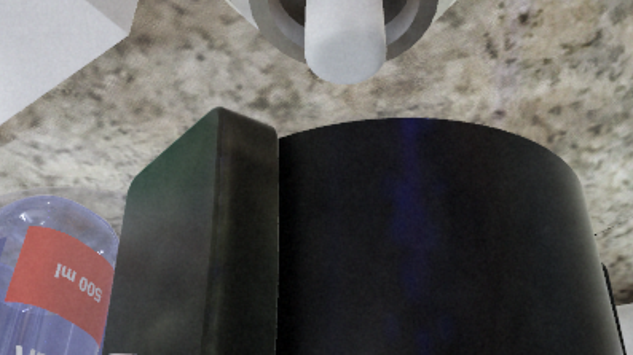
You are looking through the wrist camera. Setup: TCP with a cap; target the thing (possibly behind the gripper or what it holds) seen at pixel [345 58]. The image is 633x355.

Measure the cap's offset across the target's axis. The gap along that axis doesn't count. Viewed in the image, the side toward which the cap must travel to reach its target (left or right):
Left
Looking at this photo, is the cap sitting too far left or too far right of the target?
It's sitting too far right.
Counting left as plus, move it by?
4 mm
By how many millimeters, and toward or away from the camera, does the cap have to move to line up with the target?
8 mm toward the camera.
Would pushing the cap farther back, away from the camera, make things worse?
Yes
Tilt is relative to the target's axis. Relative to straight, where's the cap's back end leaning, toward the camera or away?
It's leaning away from the camera.
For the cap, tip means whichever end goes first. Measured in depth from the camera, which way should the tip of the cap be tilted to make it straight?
Away from the camera
